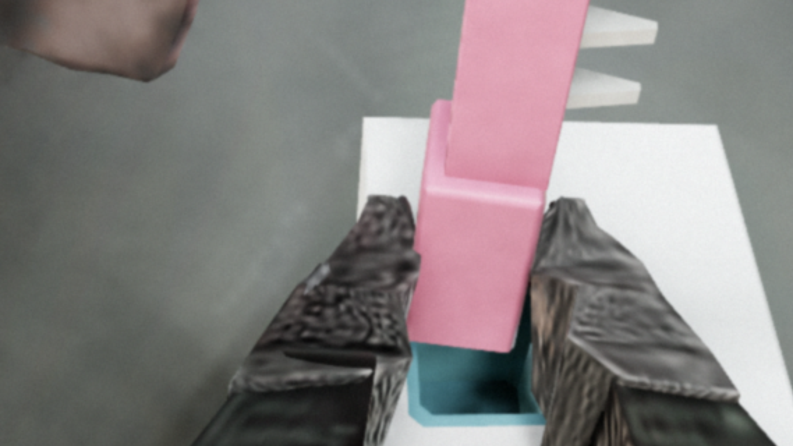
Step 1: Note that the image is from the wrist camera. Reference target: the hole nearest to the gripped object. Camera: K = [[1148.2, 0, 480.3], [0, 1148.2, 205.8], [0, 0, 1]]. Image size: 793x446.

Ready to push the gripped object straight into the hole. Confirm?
No. Swing the gripped object's rear end 5° closer to the camera, pivoting on its leading end. Twist it 9° counterclockwise, as seen from its rear end. Shift the gripped object 3.6 mm right and 2.6 mm closer to the camera. Then guide it straight in.
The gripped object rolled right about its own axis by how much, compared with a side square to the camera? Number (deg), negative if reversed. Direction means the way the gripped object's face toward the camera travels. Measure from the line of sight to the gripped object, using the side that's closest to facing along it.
3
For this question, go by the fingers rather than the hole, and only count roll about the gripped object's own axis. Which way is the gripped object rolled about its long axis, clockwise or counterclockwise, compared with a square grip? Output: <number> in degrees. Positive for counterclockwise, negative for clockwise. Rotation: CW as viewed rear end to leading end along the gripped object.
-5
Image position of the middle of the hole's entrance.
(486, 343)
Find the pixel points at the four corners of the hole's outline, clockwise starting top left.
(412, 279), (545, 279), (564, 413), (420, 415)
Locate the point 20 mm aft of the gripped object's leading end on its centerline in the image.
(483, 175)
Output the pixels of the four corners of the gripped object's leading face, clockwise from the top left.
(415, 250), (517, 263), (512, 359), (402, 345)
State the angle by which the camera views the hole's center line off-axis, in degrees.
33
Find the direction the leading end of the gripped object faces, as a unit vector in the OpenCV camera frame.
[-0.12, 0.70, 0.71]
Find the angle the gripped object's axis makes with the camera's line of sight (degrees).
40
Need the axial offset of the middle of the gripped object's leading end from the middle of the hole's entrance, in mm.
3.1
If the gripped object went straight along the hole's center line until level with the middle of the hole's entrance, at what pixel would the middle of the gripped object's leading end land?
(459, 317)
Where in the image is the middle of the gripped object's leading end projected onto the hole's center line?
(489, 328)
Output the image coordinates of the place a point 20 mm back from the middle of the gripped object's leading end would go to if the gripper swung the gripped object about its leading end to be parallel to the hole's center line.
(484, 189)
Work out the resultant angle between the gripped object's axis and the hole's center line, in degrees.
5
